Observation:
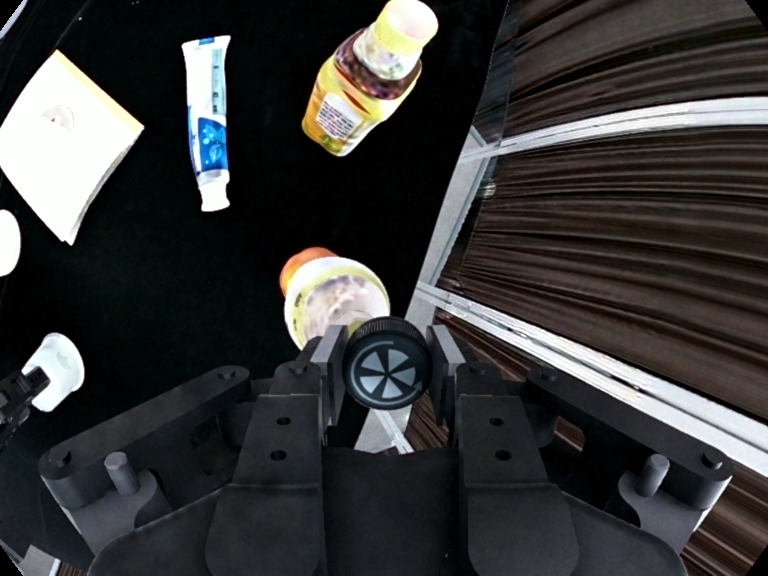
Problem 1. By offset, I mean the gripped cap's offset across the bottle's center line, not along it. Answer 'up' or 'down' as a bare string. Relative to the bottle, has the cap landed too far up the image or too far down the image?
up
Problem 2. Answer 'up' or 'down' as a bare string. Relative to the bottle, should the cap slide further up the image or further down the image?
down
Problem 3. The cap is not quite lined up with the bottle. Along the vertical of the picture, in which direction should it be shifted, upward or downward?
Downward
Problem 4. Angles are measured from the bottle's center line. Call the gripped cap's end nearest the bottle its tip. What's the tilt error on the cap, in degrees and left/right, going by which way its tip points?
18.9° right
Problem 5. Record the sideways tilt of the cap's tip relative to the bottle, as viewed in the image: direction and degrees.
Right, 18.9°
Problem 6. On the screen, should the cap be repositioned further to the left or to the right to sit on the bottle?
It should be repositioned further to the left.
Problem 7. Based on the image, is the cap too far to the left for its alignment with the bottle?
No
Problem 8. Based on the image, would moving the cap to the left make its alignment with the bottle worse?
No
